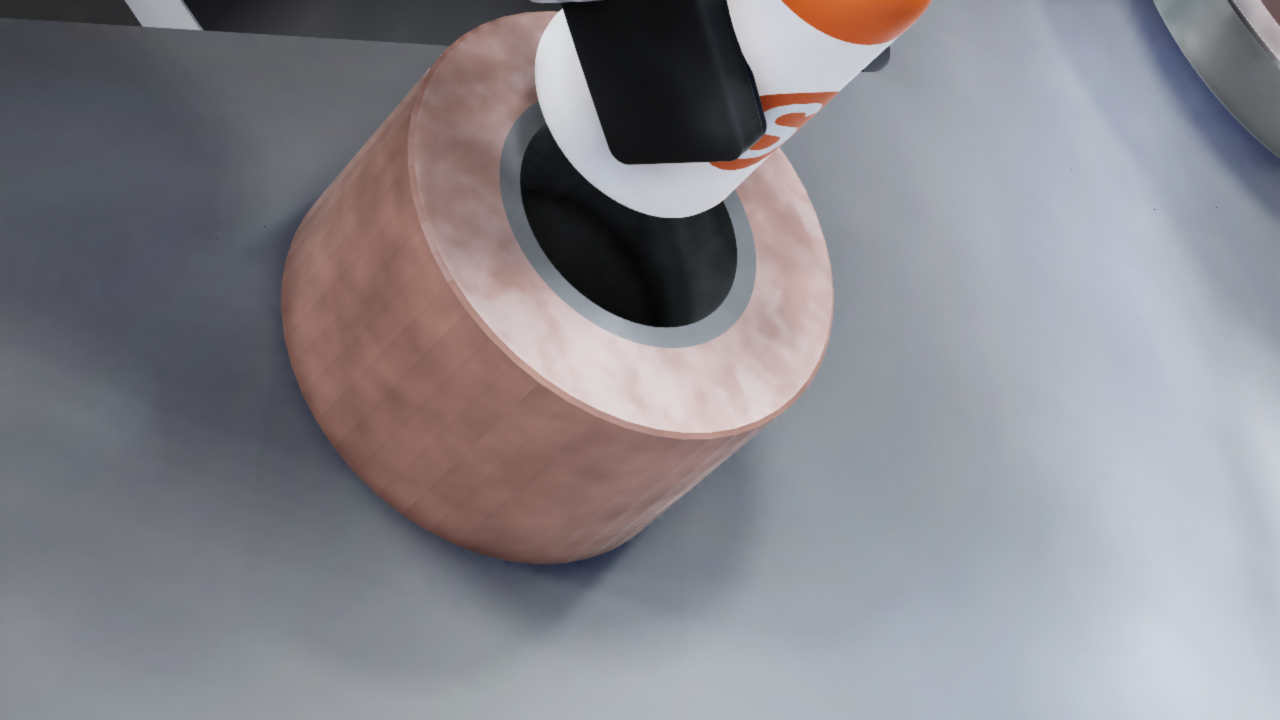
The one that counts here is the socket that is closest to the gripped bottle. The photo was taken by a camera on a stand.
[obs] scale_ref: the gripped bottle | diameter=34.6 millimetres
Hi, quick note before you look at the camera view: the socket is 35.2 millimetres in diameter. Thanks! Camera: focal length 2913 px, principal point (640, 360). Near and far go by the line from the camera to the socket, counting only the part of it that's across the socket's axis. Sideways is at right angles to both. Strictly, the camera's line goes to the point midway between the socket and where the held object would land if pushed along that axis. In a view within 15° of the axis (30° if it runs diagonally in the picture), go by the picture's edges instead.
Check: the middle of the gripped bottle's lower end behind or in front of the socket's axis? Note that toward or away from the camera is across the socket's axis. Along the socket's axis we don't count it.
Behind

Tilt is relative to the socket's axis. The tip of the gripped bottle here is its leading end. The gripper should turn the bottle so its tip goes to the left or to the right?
So the tip goes to the right.

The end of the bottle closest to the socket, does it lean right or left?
It leans left.

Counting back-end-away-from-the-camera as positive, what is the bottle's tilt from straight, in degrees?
-1.9 degrees

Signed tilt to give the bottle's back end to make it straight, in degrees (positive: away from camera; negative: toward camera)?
+1.9°

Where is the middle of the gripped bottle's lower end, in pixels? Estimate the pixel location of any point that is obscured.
(634, 111)

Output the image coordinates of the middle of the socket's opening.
(630, 216)

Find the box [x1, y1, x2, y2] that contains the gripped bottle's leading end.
[529, 4, 735, 222]

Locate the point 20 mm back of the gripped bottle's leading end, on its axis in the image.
(715, 42)

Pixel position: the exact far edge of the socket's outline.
(689, 155)

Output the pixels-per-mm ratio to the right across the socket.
7.2

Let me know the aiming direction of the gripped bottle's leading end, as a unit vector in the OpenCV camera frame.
[-0.55, 0.40, 0.73]

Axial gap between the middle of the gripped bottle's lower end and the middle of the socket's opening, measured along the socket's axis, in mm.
8.0 mm

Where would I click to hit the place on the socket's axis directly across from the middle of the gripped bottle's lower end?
(660, 187)

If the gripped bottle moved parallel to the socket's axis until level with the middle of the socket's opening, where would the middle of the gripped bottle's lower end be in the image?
(605, 142)

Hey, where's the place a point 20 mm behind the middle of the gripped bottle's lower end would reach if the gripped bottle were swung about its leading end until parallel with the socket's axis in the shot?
(710, 32)
